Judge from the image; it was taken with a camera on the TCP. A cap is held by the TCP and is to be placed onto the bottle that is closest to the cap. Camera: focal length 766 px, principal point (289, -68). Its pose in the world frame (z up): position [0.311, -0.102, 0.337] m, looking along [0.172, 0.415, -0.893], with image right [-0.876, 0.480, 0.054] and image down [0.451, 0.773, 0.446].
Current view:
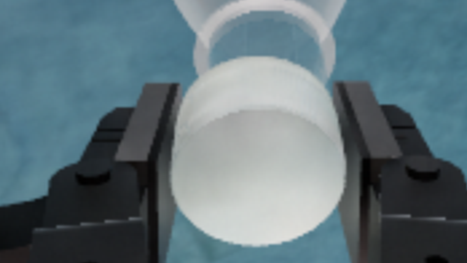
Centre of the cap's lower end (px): (257, 121)
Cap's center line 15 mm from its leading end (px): (258, 175)
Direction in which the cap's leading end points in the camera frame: [-0.06, -0.40, 0.91]
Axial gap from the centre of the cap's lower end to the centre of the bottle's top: 4.5 mm
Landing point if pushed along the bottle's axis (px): (256, 107)
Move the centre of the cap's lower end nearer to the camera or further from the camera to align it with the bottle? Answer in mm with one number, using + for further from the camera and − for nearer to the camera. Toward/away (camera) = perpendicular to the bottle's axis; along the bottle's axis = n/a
+0.3
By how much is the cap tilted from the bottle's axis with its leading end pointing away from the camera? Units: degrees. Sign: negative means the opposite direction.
+2.7
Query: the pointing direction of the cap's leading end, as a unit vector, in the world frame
[0.02, 0.04, -1.00]
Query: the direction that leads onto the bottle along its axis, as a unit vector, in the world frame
[0.00, 0.00, -1.00]
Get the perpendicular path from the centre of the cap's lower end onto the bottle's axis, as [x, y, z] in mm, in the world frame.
[-1.8, 1.3, 0.0]
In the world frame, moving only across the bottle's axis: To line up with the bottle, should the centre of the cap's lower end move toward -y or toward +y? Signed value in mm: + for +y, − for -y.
+1.3
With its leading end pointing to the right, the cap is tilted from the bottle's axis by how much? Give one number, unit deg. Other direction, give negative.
-0.1
